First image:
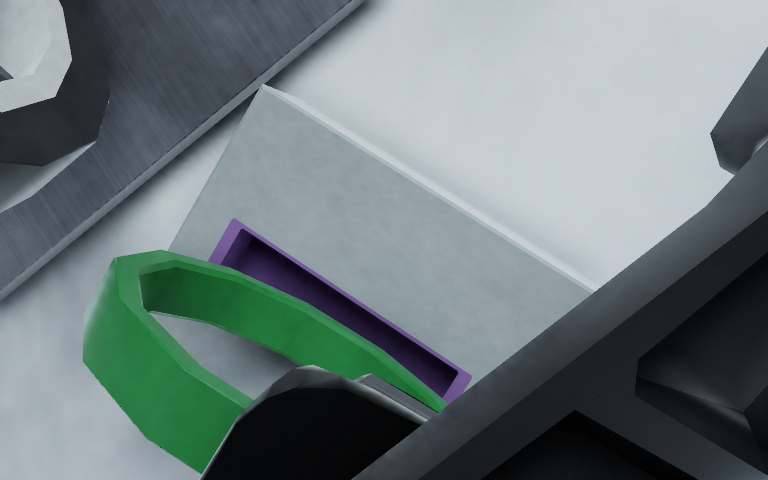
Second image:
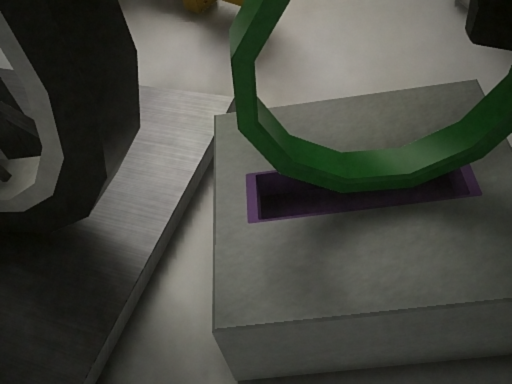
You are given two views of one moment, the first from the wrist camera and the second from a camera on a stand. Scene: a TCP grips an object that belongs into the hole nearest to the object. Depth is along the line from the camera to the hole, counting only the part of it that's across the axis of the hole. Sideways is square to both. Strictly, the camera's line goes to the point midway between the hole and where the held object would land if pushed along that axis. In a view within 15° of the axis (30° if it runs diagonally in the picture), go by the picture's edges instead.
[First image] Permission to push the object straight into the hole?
No. Tilt the object's tail end 3.8° up in the image and 3.4° farther from the camera, pivoting on its leading end. Move the object 4.2 mm up in the image. Then slide it straight in.
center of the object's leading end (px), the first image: (331, 348)
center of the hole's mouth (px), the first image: (327, 329)
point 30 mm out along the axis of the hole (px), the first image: (282, 348)
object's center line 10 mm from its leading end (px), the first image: (321, 357)
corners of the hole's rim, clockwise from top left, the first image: (241, 227), (459, 372), (417, 436), (205, 290)
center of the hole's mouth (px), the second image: (357, 184)
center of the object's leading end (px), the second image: (372, 174)
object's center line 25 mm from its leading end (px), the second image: (384, 106)
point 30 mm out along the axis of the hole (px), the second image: (358, 107)
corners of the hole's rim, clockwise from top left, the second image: (255, 174), (452, 149), (470, 194), (258, 220)
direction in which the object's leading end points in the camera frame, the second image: [0.05, 0.65, 0.76]
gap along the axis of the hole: 5.2 mm
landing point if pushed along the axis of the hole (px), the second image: (371, 186)
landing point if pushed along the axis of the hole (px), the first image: (338, 345)
